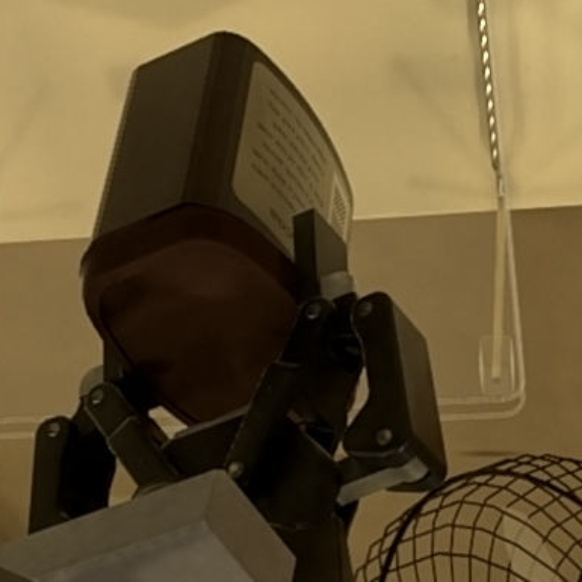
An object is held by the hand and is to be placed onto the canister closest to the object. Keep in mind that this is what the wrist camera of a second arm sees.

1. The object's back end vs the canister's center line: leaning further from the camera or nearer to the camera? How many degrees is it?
4° further
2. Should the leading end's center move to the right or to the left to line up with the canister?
Left
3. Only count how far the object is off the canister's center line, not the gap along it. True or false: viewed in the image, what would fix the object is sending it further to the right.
False
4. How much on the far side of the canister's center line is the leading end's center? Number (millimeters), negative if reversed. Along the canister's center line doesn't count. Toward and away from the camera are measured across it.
-20
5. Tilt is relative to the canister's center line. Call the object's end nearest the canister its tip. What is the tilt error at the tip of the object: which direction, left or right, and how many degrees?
Left, 5°
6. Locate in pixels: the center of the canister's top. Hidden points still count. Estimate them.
(215, 319)
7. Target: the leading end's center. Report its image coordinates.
(226, 325)
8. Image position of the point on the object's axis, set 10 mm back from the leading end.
(224, 348)
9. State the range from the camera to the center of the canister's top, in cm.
61.6 cm
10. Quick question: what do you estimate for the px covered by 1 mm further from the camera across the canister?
2.2
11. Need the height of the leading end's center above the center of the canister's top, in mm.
24
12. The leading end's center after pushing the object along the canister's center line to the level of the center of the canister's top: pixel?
(234, 278)
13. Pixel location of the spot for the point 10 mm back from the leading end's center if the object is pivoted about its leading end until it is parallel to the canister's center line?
(222, 346)
